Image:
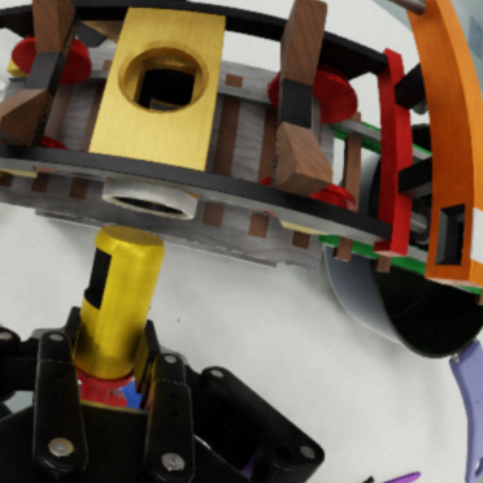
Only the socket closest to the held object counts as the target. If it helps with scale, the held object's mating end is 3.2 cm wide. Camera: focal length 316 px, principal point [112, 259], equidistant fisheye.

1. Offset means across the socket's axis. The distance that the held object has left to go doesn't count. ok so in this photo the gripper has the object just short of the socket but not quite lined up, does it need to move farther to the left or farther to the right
farther to the right
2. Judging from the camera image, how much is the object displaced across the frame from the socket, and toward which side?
4 mm toward the left
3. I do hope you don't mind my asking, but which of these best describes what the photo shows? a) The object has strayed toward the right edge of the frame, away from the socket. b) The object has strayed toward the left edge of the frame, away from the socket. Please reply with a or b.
b
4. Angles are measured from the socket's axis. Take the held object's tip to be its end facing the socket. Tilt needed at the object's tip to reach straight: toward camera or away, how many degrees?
Away, 15°
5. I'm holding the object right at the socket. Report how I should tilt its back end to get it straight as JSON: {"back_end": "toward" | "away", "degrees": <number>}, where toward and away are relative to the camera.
{"back_end": "toward", "degrees": 15}
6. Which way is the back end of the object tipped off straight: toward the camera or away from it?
The back end is tipped away from the camera.
